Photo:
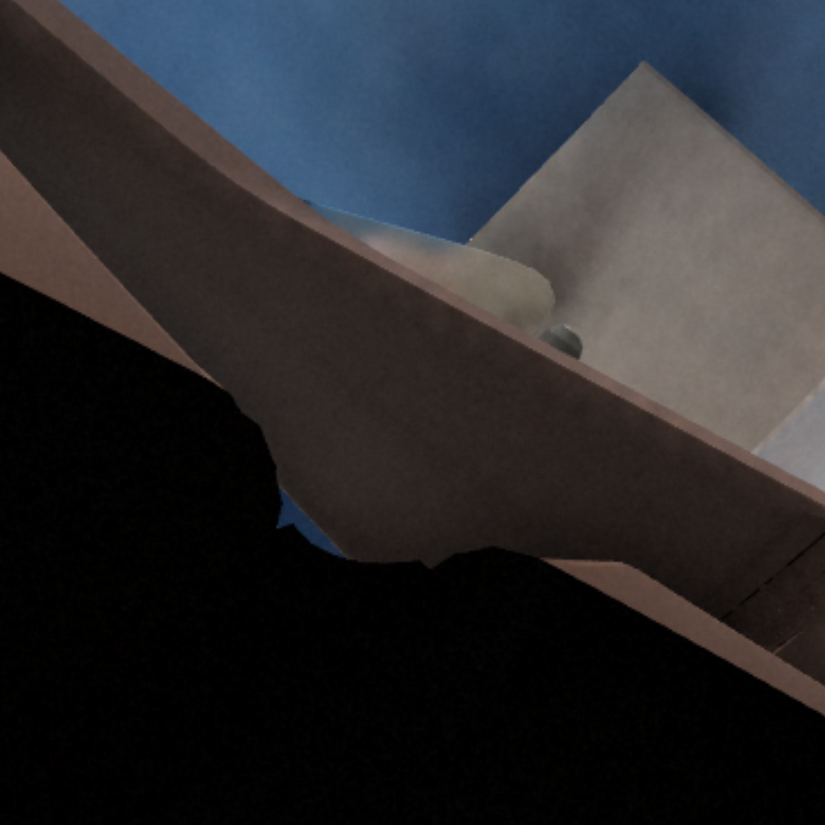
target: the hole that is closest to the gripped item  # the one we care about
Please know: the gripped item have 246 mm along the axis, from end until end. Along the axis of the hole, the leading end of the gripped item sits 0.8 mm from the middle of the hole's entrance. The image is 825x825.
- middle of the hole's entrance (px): [528, 379]
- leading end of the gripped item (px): [526, 326]
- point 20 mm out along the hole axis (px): [459, 337]
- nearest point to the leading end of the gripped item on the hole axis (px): [525, 377]
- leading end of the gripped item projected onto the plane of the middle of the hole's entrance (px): [529, 327]
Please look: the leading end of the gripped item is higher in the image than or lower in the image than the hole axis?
higher
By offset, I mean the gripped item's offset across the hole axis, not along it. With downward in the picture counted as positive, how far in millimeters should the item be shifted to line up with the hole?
+6.5 mm
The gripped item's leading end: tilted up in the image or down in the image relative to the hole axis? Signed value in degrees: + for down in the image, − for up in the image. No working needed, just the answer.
-9
